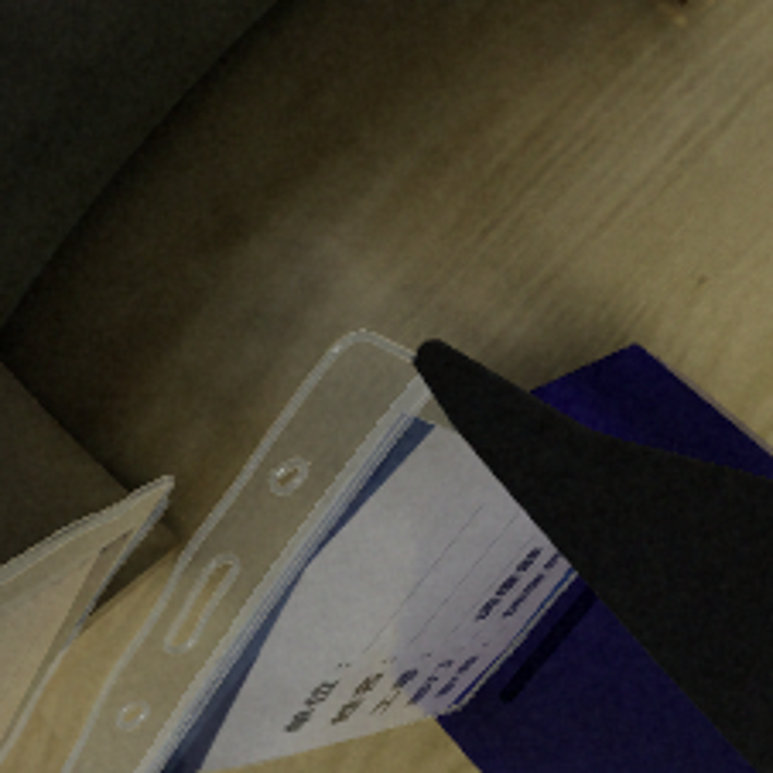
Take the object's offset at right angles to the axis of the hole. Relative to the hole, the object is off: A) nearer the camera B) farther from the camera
A

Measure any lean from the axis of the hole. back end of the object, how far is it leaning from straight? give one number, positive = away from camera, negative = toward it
-7°

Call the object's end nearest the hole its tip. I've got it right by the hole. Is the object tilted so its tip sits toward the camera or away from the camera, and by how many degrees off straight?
Tip away from the camera, 7°
